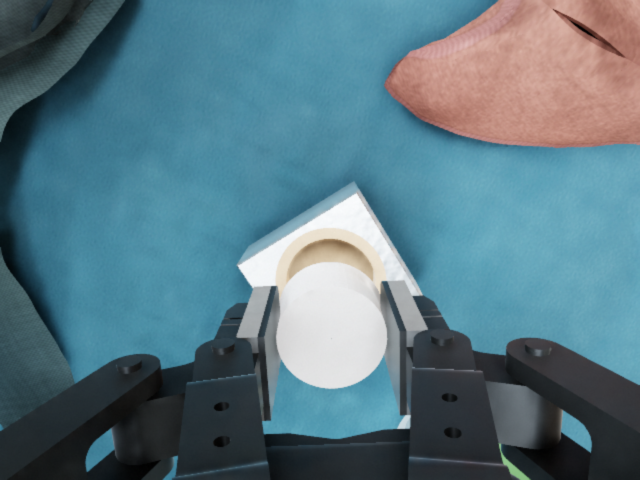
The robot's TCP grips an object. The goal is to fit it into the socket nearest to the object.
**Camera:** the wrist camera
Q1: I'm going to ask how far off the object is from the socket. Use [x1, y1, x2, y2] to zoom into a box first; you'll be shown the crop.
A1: [190, 130, 430, 370]
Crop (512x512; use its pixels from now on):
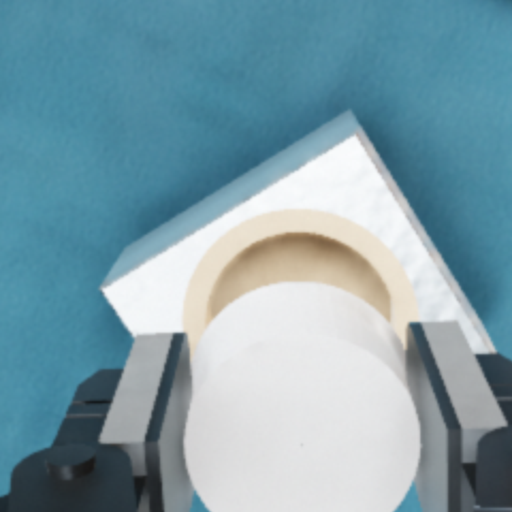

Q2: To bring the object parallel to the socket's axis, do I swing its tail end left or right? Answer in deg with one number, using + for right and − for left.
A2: -1

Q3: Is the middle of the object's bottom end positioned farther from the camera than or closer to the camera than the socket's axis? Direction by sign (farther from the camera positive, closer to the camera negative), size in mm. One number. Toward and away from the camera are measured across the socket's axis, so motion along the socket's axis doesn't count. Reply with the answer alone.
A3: -2

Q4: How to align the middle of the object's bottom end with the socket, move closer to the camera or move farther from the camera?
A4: farther
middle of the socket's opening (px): [300, 325]
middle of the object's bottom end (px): [300, 391]
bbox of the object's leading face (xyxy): [188, 281, 413, 495]
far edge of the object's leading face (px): [298, 496]
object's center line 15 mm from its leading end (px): [302, 434]
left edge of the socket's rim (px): [203, 323]
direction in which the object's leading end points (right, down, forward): [0.01, -0.24, 0.97]
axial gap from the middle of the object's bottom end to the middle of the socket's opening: 36 mm
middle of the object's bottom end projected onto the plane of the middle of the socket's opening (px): [302, 315]
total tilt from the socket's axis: 1°
